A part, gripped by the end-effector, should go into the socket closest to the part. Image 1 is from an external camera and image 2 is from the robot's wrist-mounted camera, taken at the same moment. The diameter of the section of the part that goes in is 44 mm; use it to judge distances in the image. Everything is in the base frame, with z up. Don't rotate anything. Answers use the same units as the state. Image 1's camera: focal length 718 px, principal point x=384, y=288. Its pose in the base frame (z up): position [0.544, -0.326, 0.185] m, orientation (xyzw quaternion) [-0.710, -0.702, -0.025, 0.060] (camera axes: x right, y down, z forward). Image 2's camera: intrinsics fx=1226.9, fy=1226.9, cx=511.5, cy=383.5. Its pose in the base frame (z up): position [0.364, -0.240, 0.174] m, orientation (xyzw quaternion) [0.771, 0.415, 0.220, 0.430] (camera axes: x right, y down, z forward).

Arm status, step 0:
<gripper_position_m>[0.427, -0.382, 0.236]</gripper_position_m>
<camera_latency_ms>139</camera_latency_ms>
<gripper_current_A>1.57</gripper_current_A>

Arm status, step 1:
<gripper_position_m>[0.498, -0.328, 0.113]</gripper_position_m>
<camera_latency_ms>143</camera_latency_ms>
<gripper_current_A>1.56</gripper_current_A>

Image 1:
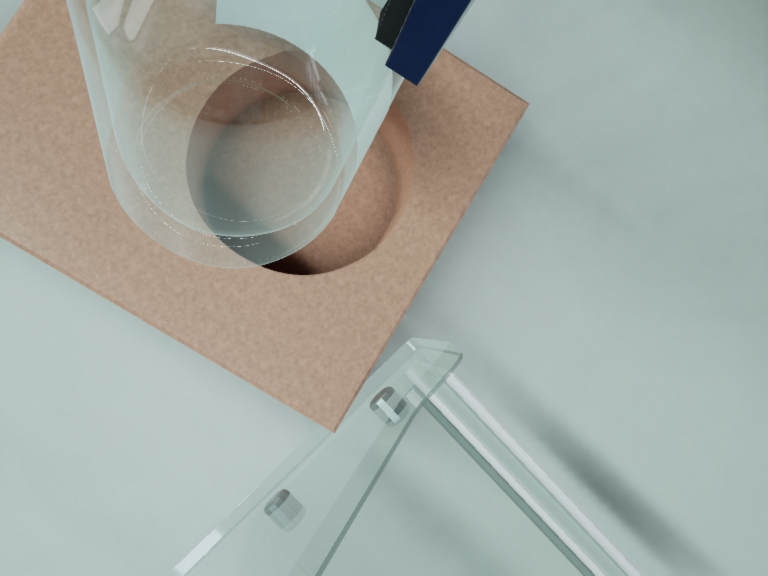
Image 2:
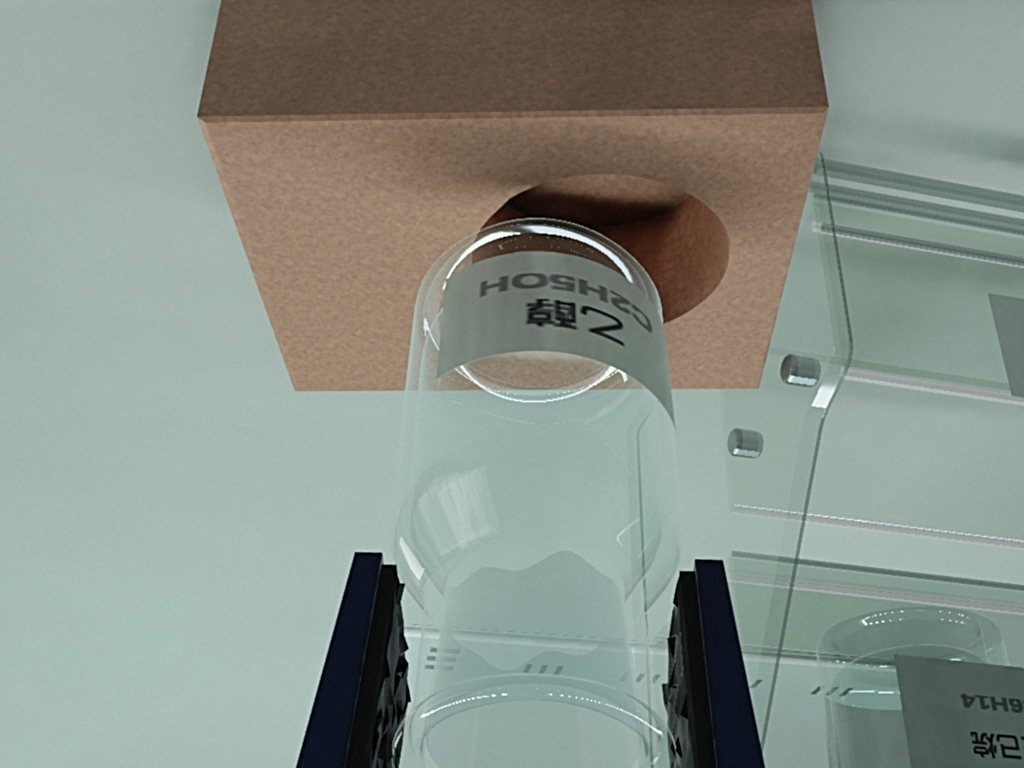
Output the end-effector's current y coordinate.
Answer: -0.328
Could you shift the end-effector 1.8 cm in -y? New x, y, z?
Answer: [0.498, -0.346, 0.113]
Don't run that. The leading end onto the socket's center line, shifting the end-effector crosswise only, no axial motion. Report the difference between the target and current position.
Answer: [-0.001, 0.014, 0.000]
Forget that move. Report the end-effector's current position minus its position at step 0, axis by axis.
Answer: [0.071, 0.054, -0.123]
